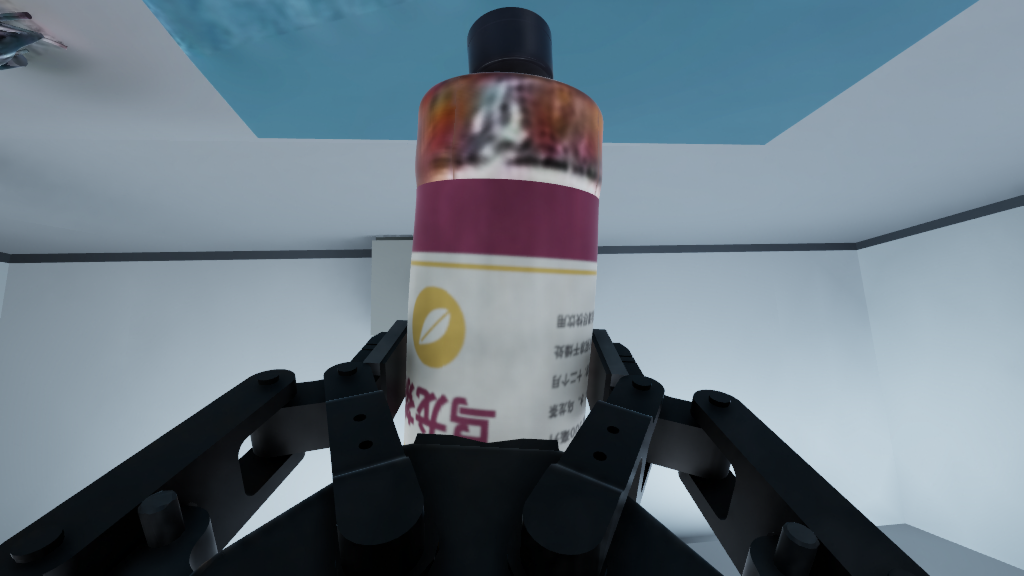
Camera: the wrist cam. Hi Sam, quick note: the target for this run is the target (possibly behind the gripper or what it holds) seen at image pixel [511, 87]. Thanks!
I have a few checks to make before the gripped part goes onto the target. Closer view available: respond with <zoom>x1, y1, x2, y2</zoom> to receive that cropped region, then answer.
<zoom>180, 0, 720, 540</zoom>
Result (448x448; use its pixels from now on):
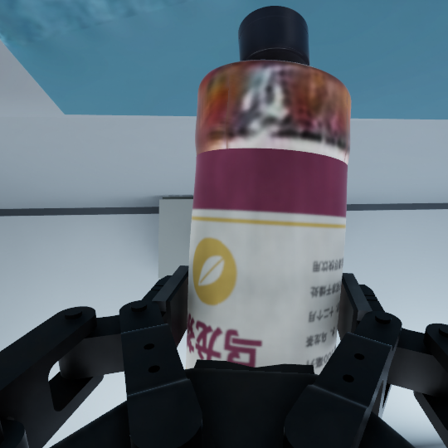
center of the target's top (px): [275, 72]
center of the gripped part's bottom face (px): [275, 90]
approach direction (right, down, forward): [-0.04, -0.99, 0.16]
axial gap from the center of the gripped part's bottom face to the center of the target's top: 10 mm
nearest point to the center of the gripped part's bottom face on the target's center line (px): [276, 94]
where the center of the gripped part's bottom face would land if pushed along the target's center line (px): [274, 68]
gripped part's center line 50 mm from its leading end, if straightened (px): [279, 205]
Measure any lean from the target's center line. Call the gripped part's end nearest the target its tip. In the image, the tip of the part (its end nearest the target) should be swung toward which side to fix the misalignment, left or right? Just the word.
left
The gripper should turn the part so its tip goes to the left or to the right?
So the tip goes to the left.
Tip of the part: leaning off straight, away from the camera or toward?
Toward
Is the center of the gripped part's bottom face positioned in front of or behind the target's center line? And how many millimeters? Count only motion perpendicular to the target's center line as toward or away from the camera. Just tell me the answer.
in front, 3 mm
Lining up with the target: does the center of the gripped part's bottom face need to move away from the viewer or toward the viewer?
away
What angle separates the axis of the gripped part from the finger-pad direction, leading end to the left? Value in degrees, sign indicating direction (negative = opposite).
-0.7
